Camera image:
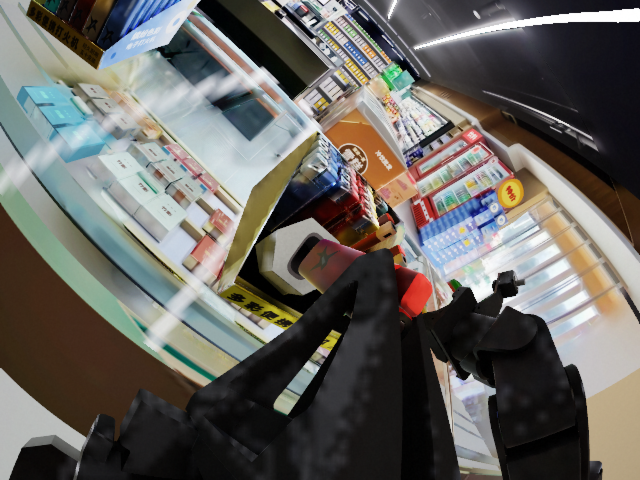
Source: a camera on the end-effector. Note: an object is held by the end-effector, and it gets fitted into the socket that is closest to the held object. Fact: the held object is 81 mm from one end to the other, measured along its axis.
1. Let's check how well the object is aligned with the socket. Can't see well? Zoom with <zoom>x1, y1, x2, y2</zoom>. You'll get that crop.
<zoom>250, 210, 350, 310</zoom>
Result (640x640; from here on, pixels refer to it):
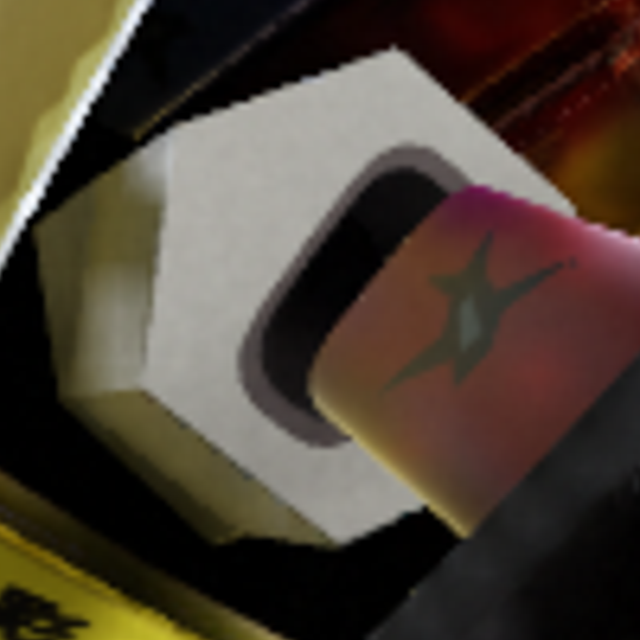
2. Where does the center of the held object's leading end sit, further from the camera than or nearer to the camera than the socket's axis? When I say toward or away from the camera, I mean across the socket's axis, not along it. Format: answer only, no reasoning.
Nearer
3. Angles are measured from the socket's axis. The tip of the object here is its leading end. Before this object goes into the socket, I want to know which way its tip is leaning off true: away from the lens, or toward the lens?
Away from the lens
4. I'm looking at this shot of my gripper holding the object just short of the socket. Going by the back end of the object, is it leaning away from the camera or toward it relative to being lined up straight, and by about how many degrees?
Toward the camera, 6°
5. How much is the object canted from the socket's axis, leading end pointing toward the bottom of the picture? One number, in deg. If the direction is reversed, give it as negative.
-15
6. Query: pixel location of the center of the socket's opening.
(368, 293)
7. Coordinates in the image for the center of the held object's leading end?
(415, 306)
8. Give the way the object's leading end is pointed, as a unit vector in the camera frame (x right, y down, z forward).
[-0.35, -0.14, 0.93]
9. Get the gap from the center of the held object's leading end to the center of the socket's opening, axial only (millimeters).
22 mm
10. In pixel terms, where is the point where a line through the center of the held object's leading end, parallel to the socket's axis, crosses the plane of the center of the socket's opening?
(327, 323)
